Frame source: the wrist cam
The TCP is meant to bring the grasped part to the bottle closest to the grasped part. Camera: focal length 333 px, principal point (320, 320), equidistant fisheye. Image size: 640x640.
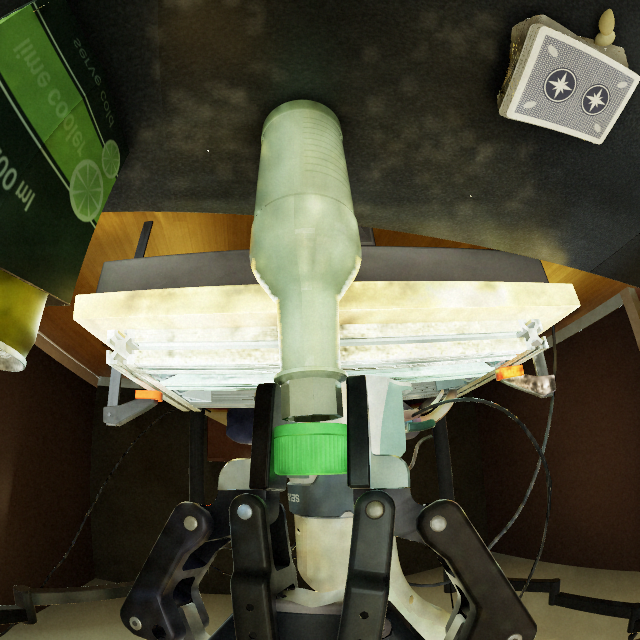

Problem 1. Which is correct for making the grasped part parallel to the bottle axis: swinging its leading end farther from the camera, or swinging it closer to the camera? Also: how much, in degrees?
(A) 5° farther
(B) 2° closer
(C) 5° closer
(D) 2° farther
B
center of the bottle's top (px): (312, 418)
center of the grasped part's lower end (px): (313, 428)
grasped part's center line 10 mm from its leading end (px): (313, 457)
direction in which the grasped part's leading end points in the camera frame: [-0.03, -0.89, 0.45]
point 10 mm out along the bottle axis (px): (314, 447)
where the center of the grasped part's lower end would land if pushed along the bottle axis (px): (312, 417)
